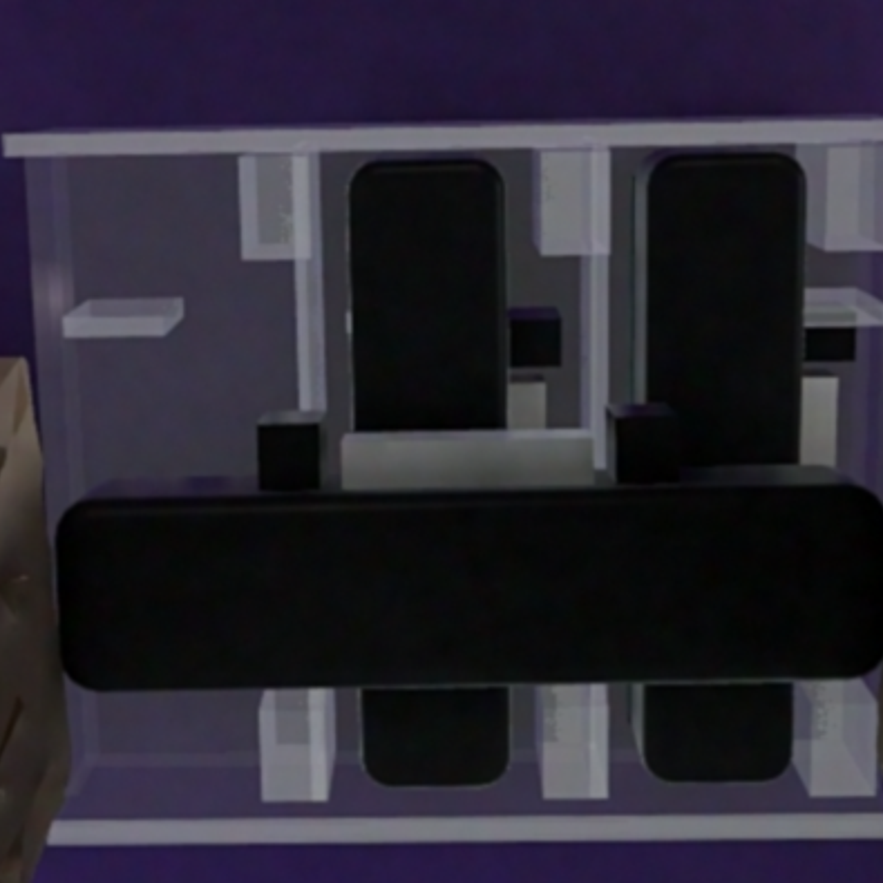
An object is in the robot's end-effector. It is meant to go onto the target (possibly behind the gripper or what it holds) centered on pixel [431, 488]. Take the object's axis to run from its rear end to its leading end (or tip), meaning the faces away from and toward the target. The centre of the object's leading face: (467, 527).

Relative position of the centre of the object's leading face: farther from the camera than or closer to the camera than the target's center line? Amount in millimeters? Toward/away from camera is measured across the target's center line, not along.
1.6 mm closer
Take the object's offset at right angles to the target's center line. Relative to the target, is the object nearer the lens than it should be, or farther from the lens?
Nearer
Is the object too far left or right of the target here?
right
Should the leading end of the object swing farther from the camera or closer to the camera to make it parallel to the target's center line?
closer
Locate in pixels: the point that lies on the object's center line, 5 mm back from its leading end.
(469, 549)
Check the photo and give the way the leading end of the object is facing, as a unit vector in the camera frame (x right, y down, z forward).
[0.02, -0.08, 1.00]
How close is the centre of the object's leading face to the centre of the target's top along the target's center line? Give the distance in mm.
13.1 mm
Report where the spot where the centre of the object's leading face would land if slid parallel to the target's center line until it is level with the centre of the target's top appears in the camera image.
(463, 461)
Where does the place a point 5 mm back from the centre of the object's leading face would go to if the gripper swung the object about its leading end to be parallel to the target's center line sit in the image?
(469, 558)
